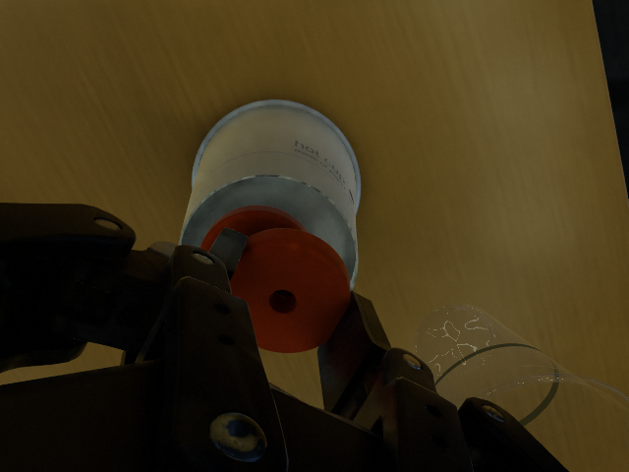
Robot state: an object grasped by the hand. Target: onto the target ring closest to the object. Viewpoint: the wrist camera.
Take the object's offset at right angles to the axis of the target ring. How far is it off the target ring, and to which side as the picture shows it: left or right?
9.4 mm to the right
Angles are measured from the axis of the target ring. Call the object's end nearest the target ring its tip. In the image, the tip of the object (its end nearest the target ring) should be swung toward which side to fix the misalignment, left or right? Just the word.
left
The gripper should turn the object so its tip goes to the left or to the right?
So the tip goes to the left.
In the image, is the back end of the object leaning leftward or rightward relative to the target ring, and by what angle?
Leftward, 5°
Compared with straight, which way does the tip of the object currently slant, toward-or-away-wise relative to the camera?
Toward the camera
